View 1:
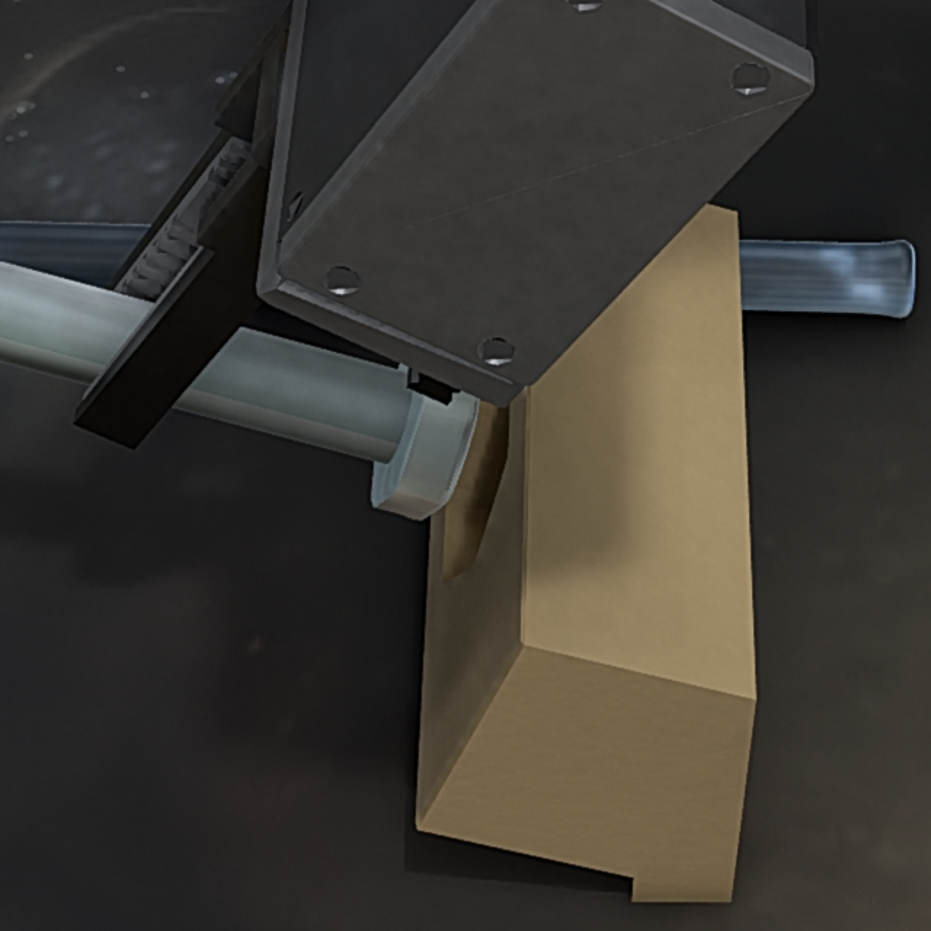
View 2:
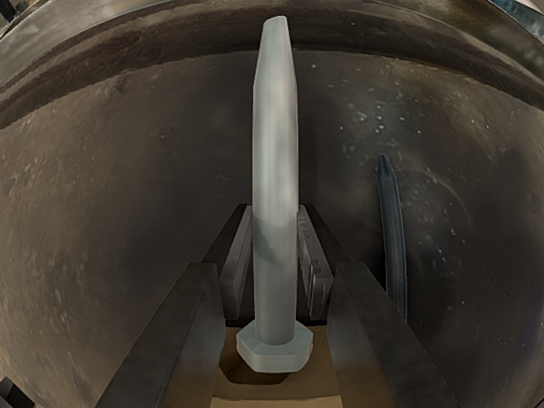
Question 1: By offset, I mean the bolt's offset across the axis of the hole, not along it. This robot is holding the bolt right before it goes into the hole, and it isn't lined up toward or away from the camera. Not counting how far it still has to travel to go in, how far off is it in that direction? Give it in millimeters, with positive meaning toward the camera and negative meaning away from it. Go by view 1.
-5.8 mm

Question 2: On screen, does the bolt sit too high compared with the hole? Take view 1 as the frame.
Yes

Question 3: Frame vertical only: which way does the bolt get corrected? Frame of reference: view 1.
Toward the bottom

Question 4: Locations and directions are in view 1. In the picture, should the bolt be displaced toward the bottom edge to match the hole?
Yes
